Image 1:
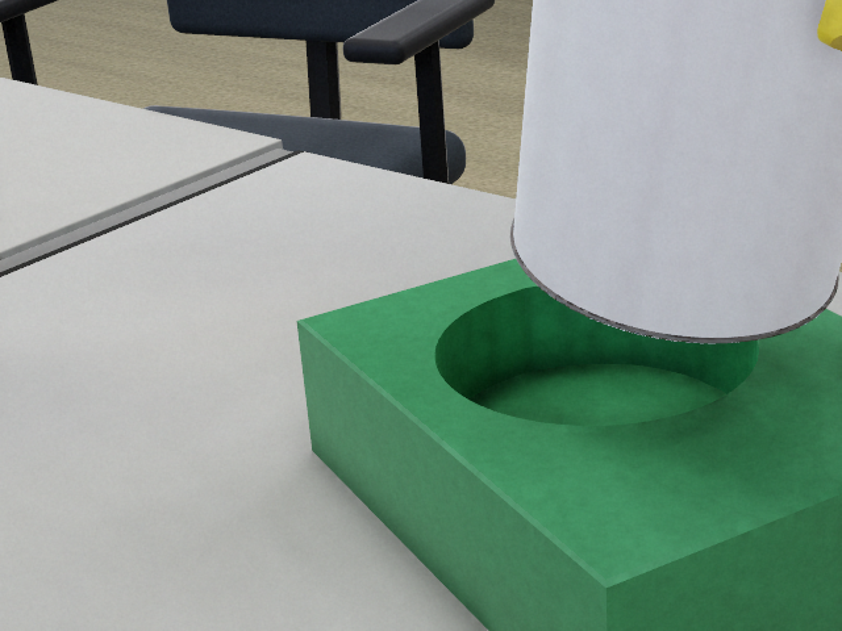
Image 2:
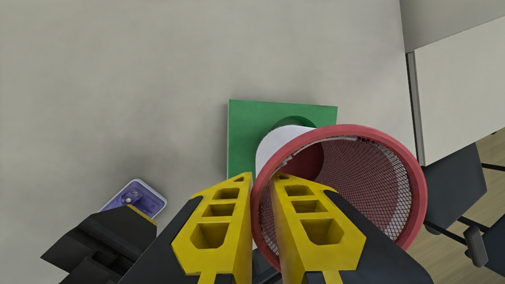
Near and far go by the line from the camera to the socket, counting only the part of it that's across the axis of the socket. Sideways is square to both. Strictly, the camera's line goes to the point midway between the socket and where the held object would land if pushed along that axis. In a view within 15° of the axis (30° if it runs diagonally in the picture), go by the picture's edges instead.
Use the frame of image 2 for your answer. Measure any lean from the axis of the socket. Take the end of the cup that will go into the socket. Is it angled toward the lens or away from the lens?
Away from the lens

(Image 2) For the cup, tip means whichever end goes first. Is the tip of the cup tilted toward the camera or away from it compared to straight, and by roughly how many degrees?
Away from the camera, 9°

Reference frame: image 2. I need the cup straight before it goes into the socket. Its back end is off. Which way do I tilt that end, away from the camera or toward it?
Away from the camera.

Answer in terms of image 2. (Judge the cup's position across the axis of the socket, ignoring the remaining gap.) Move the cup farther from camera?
Yes

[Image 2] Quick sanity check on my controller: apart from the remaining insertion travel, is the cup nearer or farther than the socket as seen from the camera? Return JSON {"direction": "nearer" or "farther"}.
{"direction": "nearer"}

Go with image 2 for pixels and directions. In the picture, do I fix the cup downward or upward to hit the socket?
Fix it upward in the picture.

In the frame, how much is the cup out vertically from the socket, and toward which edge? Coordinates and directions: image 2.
16.4 mm, toward the bottom edge

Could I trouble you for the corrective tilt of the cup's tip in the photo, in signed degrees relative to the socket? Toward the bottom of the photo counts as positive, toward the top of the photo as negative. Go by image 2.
+7°

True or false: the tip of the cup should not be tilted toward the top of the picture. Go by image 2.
True

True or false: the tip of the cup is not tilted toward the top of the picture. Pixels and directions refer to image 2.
False
